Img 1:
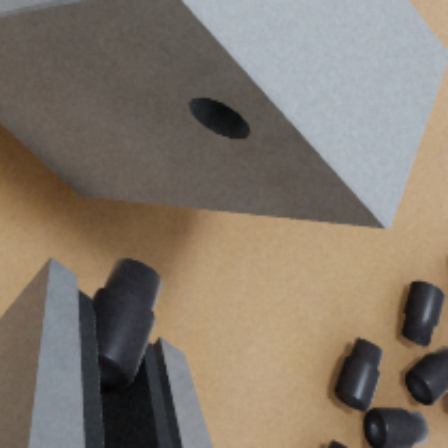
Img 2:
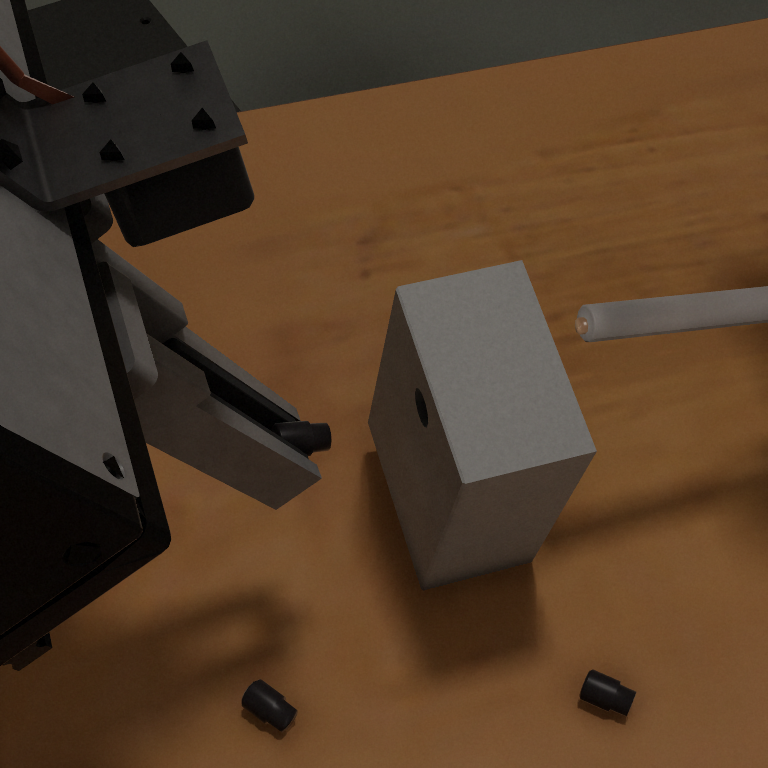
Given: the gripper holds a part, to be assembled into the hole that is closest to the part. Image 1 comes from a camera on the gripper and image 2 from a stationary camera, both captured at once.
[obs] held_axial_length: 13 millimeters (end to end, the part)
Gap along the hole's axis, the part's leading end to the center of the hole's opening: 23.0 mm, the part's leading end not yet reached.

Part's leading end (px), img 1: (138, 274)
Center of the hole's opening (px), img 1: (219, 118)
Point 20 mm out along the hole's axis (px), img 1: (152, 249)
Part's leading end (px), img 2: (326, 436)
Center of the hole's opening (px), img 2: (421, 407)
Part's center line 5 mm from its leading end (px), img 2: (306, 438)
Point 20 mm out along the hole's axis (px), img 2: (338, 427)
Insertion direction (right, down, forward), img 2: [0.95, -0.22, 0.21]
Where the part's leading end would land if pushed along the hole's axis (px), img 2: (422, 414)
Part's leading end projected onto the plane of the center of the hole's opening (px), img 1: (216, 123)
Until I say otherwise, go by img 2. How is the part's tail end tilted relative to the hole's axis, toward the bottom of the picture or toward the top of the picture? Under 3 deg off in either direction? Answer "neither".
Up
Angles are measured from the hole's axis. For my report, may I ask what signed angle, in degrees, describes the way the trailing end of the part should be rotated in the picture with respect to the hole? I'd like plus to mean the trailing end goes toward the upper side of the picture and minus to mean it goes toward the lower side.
-7.7°
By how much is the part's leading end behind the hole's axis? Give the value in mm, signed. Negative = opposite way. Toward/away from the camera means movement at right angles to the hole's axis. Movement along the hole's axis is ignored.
0.9
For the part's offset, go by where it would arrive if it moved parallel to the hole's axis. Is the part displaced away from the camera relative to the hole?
Yes
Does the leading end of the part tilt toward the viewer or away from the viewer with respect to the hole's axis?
Away
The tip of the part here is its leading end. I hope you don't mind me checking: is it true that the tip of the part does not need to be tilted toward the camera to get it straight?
No
